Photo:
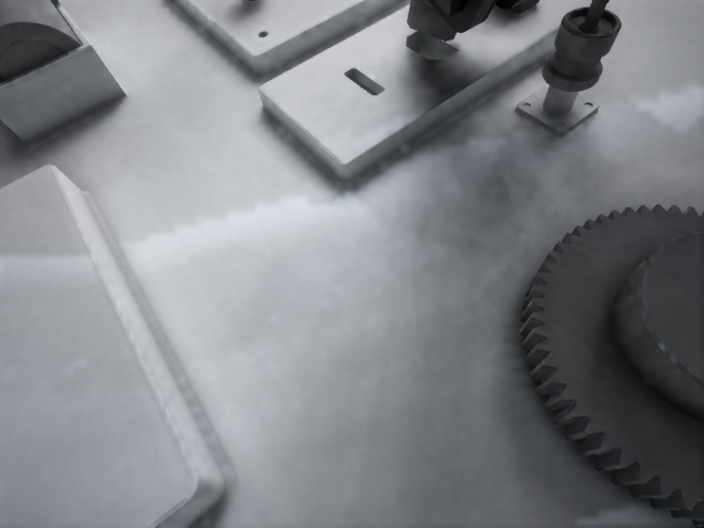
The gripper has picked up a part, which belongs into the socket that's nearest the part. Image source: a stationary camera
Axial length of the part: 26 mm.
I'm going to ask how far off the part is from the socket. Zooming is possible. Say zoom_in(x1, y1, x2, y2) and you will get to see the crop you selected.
zoom_in(390, 0, 500, 110)
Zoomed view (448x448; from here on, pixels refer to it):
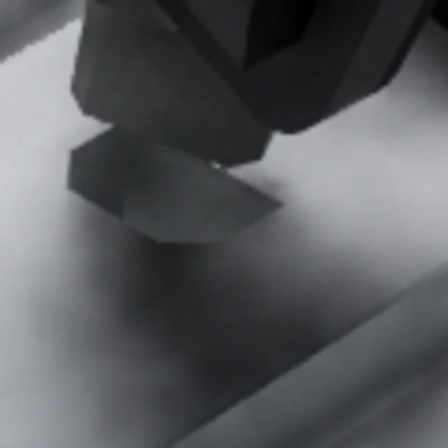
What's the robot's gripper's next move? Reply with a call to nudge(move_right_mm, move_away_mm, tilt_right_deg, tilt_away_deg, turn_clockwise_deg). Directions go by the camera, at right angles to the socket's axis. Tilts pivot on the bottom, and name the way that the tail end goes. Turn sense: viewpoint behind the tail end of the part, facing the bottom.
nudge(-0.9, -2.0, -11, 7, 0)
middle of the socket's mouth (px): [157, 185]
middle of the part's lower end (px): [172, 110]
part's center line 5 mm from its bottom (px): [188, 49]
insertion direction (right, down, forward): [0.11, 0.51, 0.85]
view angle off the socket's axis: 59°
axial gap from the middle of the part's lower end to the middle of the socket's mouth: 4.9 mm
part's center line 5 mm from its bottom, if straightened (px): [176, 44]
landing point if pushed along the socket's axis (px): [169, 170]
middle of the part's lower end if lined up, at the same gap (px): [161, 125]
